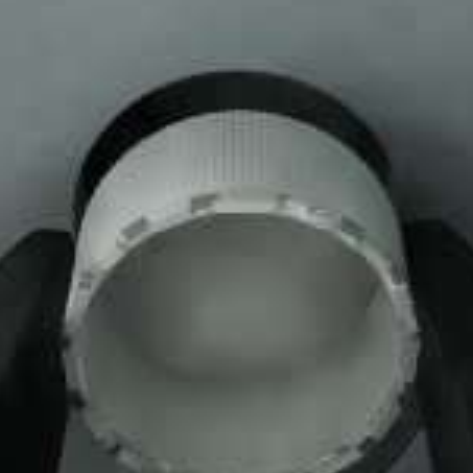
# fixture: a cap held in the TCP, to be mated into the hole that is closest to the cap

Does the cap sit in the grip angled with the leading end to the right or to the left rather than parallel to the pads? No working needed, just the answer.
Left
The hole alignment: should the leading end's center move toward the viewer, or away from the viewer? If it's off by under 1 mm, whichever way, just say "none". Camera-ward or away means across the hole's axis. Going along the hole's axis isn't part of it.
Toward
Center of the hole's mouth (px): (238, 217)
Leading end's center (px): (240, 246)
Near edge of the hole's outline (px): (236, 70)
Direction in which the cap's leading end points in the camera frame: [-0.09, -0.46, 0.88]
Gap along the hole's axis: 2.6 mm
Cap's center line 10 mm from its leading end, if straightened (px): (241, 305)
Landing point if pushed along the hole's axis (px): (240, 231)
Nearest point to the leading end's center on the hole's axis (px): (238, 231)
